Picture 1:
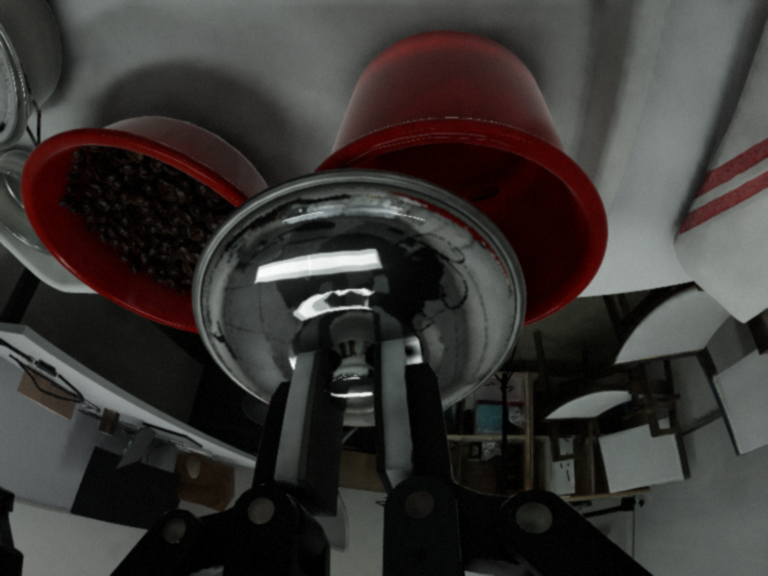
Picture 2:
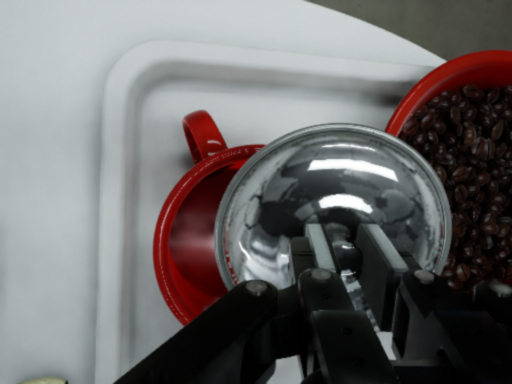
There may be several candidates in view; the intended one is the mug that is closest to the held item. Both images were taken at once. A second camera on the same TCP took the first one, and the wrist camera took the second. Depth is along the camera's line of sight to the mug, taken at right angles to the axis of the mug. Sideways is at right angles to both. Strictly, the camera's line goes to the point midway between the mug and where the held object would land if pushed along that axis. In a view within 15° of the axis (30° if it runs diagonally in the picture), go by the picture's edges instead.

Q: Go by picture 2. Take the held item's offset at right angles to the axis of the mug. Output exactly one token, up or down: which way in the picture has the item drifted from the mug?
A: up
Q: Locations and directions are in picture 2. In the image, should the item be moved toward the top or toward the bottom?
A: Bottom
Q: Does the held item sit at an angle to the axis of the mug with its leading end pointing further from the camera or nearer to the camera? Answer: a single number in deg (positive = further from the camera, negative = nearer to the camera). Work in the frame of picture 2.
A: +4
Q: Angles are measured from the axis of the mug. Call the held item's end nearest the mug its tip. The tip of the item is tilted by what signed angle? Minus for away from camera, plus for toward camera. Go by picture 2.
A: -4°
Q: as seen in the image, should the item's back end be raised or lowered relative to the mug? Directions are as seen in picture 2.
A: it should be raised.
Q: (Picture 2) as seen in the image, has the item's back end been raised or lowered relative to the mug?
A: it's been lowered.
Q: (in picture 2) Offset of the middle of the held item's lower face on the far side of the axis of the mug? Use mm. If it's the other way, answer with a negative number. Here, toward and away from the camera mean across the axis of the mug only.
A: +21.8
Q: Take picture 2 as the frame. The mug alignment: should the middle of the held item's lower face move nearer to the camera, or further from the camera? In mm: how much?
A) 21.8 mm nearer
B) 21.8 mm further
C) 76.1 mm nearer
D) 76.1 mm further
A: A
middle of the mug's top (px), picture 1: (448, 268)
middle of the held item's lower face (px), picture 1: (358, 329)
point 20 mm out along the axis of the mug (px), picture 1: (447, 331)
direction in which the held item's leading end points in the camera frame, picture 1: [-0.03, -0.61, 0.79]
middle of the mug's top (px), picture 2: (261, 248)
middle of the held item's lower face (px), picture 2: (331, 239)
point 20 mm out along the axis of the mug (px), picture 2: (273, 254)
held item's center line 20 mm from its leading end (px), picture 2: (341, 261)
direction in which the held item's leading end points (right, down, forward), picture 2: [-0.02, -0.30, 0.96]
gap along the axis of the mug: 17.1 mm
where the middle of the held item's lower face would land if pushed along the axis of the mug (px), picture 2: (317, 235)
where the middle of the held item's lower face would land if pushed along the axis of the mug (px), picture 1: (366, 279)
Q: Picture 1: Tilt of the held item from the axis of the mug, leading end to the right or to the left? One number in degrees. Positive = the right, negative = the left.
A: -7
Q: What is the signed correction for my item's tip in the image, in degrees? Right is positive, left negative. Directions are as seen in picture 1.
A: 7°
